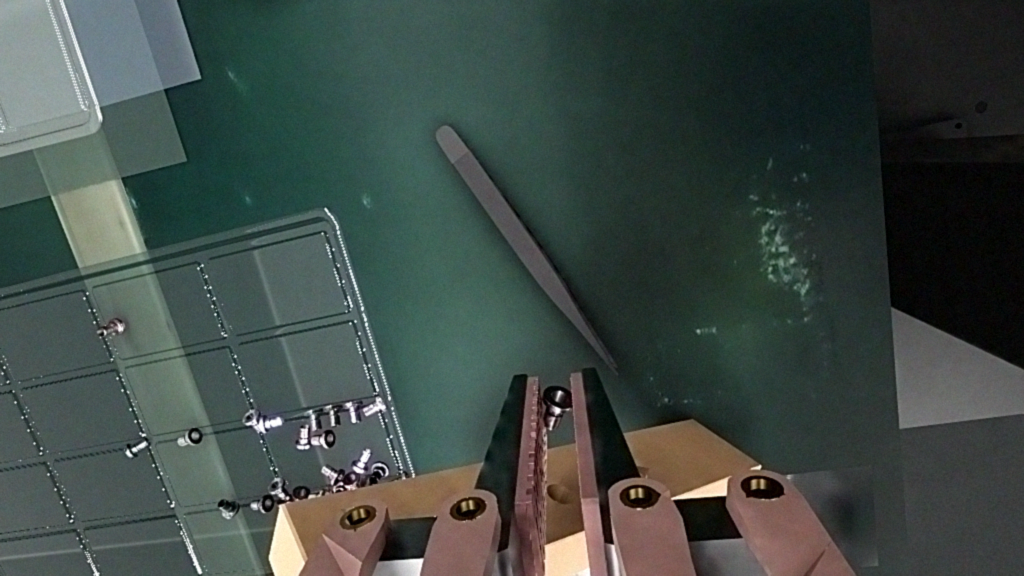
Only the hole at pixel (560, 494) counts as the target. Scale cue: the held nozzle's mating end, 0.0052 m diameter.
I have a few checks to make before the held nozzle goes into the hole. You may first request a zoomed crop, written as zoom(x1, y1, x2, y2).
zoom(390, 346, 620, 576)
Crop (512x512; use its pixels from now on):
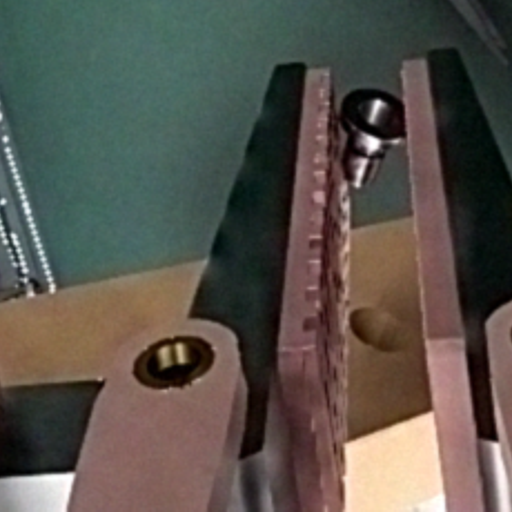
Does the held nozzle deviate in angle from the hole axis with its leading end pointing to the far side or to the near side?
Far side
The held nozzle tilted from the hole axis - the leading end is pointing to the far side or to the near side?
Far side
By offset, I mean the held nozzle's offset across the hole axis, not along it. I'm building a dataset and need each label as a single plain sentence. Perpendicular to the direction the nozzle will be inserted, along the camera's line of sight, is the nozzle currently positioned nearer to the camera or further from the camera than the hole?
It is positioned nearer to the camera.
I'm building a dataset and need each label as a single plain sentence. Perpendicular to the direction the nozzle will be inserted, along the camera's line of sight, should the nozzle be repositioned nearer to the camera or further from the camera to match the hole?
It should be repositioned further from the camera.
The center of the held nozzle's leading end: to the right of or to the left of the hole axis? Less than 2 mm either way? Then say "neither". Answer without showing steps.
Left
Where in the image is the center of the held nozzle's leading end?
(356, 172)
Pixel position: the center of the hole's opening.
(379, 329)
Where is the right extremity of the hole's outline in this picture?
(410, 343)
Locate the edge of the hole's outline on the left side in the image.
(348, 316)
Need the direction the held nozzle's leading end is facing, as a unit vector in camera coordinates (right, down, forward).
[-0.22, 0.84, 0.50]
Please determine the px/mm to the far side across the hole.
4.0
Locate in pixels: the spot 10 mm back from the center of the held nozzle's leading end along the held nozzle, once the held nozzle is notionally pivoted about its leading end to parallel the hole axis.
(380, 104)
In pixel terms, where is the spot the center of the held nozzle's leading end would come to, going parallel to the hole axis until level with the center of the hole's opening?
(290, 357)
